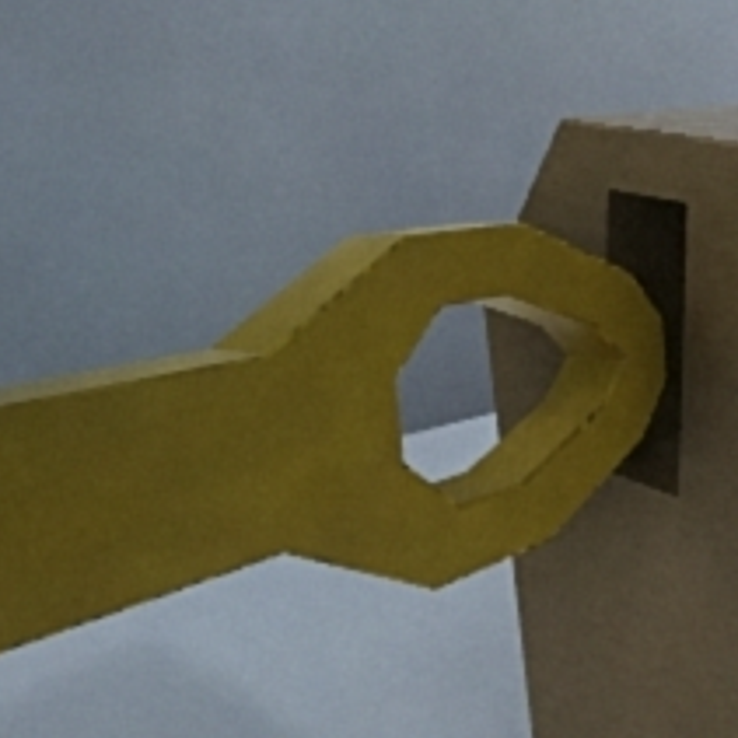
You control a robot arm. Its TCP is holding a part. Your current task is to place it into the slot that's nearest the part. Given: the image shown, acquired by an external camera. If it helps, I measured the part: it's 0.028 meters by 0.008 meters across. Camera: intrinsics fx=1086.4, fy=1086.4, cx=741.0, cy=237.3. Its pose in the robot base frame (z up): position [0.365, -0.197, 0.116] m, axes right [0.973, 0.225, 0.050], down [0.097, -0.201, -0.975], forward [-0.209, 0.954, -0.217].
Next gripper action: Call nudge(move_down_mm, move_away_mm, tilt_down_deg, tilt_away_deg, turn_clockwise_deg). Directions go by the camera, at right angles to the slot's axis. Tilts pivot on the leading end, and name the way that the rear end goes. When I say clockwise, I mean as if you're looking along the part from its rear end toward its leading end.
nudge(-0.1, -0.3, 3, 1, 10)

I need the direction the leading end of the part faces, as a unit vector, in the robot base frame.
[0.41, 0.91, -0.05]

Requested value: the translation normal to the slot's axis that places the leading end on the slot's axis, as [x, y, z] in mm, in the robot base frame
[0.2, -0.1, 0.2]

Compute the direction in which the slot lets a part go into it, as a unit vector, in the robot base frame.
[0.40, 0.92, 0.00]

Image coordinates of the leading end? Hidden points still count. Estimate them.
[636, 346]

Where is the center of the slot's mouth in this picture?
[643, 343]

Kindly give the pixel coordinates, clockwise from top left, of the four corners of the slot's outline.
[607, 188], [687, 202], [678, 498], [603, 469]

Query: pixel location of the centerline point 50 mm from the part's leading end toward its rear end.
[111, 484]

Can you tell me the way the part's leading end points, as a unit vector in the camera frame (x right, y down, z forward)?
[0.60, -0.10, 0.80]

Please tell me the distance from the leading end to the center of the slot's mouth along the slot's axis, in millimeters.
0.8 mm

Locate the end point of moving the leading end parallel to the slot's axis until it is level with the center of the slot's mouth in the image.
[641, 344]
